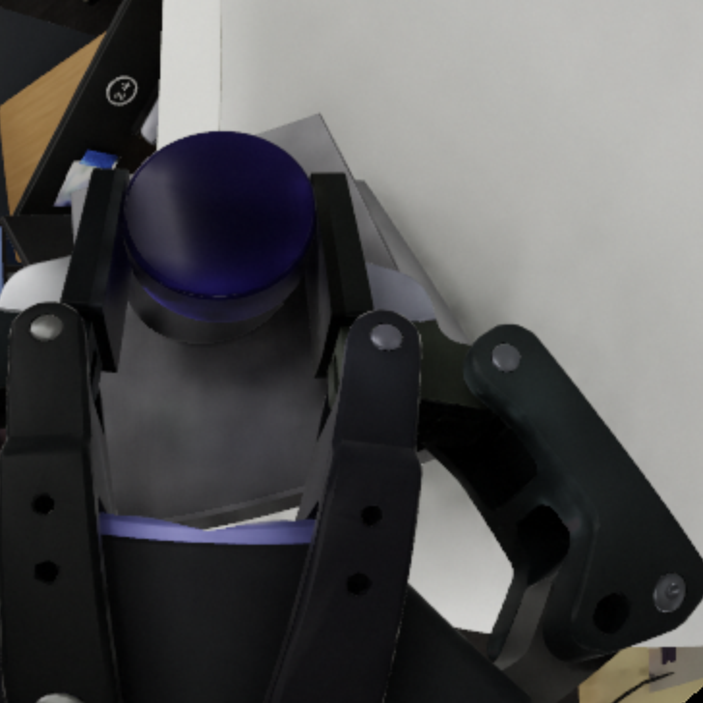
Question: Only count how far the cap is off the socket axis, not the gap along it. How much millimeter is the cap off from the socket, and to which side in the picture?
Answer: 4 mm to the right
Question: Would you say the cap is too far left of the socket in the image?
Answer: No
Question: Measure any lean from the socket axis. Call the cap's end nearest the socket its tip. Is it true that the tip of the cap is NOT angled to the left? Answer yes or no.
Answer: no
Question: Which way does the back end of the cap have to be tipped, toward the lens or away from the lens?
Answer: Away from the lens
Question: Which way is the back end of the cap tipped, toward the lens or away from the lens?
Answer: Toward the lens
